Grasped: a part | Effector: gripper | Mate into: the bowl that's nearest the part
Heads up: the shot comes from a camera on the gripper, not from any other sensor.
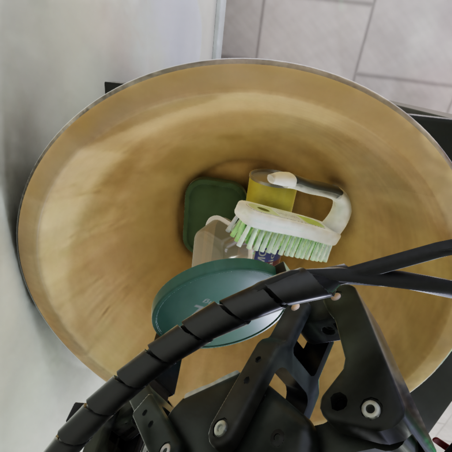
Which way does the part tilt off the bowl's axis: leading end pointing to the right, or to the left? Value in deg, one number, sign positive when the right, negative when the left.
-20
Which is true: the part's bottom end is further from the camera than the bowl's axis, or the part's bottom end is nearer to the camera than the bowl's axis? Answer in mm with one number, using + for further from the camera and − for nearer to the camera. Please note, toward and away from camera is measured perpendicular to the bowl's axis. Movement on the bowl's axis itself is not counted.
-18.6
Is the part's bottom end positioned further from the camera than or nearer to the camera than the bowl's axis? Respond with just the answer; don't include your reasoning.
Nearer
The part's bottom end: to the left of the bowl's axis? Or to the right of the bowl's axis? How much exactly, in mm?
Left, 6.1 mm
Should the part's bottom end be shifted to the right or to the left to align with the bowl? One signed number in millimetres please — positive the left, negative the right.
-6.1
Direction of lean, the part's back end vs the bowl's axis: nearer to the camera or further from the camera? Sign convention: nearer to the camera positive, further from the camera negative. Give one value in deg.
-14
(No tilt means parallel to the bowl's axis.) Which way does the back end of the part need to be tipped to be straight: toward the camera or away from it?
The back end needs to be tipped toward the camera.
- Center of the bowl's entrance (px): [230, 306]
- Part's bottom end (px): [221, 304]
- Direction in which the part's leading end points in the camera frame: [-0.19, -0.67, 0.72]
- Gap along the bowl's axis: 19.8 mm
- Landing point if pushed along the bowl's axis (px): [225, 284]
